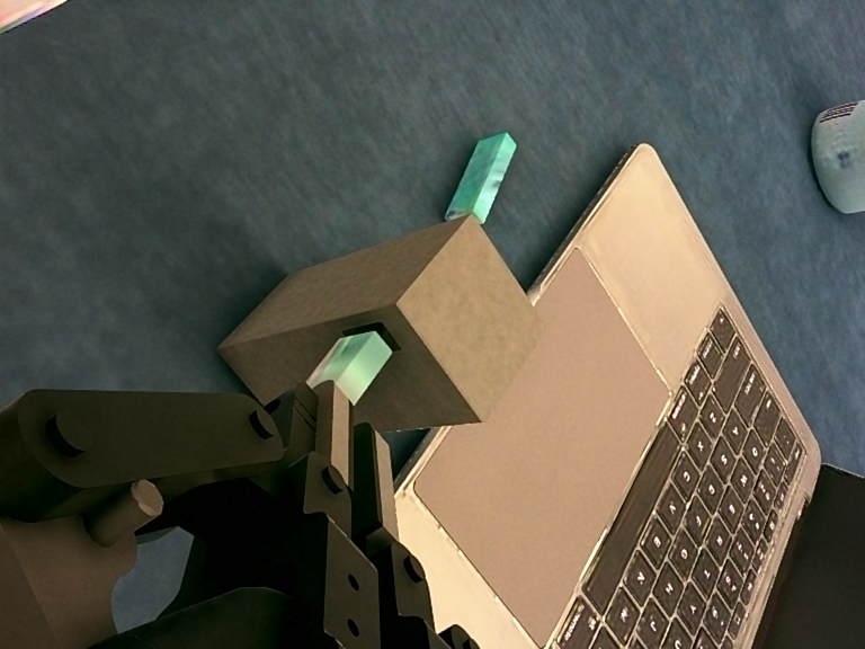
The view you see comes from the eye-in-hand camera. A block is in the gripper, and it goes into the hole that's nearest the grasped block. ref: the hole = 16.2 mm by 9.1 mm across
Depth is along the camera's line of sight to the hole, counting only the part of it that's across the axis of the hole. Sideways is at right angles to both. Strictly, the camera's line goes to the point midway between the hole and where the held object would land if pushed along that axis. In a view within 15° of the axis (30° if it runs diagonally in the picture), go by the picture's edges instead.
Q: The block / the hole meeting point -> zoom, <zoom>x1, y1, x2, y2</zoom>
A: <zoom>330, 270, 450, 390</zoom>
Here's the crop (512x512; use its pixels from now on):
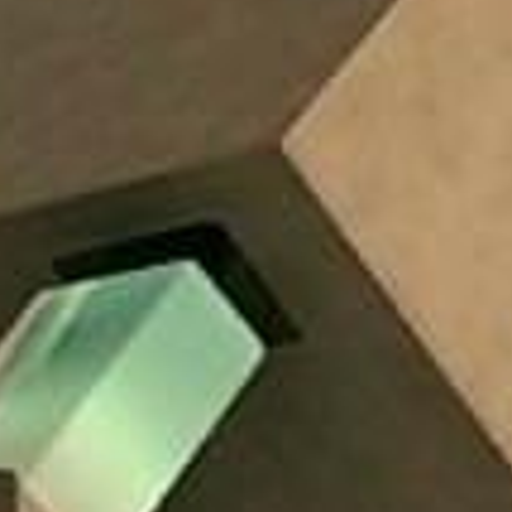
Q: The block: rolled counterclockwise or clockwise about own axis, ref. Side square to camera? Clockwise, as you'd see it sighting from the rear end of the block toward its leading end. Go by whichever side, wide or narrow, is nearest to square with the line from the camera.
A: Clockwise
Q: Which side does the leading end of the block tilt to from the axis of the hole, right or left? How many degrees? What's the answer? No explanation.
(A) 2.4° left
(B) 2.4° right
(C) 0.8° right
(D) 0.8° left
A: A
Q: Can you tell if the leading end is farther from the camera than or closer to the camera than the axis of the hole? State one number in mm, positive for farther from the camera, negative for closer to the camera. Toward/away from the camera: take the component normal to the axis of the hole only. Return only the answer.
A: -2
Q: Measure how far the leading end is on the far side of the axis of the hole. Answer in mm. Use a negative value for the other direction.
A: -2
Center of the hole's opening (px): [174, 299]
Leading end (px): [153, 318]
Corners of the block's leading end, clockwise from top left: [39, 288], [193, 254], [271, 349], [115, 378]
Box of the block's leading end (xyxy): [39, 254, 271, 378]
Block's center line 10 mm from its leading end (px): [61, 441]
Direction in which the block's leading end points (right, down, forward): [0.48, -0.67, 0.56]
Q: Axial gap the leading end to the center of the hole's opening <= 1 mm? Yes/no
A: No
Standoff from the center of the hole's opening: 3 mm
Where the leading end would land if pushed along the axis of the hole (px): [183, 281]
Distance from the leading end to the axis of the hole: 2 mm
